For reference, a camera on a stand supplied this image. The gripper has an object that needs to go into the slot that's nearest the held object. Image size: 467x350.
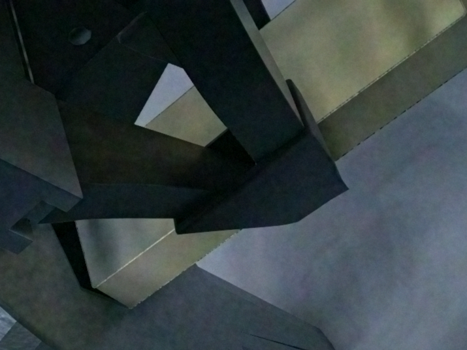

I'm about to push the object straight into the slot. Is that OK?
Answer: Not yet. Tilt the object's back end 11° left, pivoting on its leading end. Move the object 2 mm left and 2 mm to the far side. Then push it straight in.

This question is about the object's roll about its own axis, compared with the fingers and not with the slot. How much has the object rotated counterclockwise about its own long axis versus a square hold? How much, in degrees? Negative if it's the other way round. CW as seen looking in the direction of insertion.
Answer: -2

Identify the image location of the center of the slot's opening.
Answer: (81, 248)

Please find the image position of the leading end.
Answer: (96, 249)

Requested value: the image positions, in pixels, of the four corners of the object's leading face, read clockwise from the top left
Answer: (65, 189), (101, 211), (129, 311), (92, 290)

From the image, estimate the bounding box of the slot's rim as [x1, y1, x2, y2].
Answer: [37, 194, 127, 305]

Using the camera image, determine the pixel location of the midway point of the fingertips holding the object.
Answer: (301, 122)

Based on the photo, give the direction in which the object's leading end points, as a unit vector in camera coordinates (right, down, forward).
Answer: [-0.75, 0.54, 0.38]

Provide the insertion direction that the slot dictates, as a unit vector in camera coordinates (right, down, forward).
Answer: [-0.62, 0.69, 0.38]

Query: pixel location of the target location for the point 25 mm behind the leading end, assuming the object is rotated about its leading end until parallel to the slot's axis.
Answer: (183, 147)

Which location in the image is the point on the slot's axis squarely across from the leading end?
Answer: (90, 237)

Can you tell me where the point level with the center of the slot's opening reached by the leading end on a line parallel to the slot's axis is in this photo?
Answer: (87, 260)
